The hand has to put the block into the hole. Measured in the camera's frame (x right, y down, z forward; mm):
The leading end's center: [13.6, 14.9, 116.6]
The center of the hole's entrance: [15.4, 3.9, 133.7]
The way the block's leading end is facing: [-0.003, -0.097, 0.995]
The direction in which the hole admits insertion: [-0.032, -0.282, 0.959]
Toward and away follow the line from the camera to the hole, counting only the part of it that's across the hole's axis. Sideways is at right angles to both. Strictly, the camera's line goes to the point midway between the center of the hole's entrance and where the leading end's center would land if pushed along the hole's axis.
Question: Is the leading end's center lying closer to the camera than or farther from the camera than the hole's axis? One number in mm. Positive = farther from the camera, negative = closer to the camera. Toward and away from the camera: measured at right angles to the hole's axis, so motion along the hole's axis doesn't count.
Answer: 4.4
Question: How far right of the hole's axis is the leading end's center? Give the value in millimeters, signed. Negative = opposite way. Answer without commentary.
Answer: -4.4
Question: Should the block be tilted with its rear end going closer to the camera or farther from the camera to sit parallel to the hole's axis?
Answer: Farther
